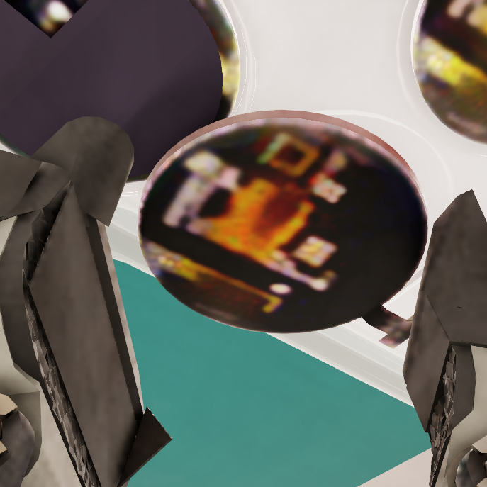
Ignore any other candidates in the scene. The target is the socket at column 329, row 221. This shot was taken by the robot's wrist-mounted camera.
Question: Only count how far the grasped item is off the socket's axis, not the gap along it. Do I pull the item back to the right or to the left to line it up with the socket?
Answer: right

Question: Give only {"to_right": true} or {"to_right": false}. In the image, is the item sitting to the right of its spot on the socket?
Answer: {"to_right": false}

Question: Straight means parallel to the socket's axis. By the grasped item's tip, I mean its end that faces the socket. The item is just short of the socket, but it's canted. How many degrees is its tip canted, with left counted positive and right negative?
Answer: -5°

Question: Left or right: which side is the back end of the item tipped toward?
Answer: Left

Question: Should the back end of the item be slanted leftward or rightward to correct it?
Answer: It should be slanted rightward.

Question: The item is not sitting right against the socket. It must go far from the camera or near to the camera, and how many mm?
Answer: Far from the camera, by 20 mm.

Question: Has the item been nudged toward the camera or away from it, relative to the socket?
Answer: Toward it

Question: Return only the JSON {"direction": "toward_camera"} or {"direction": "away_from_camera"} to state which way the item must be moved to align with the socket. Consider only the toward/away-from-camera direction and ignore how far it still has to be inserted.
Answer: {"direction": "away_from_camera"}
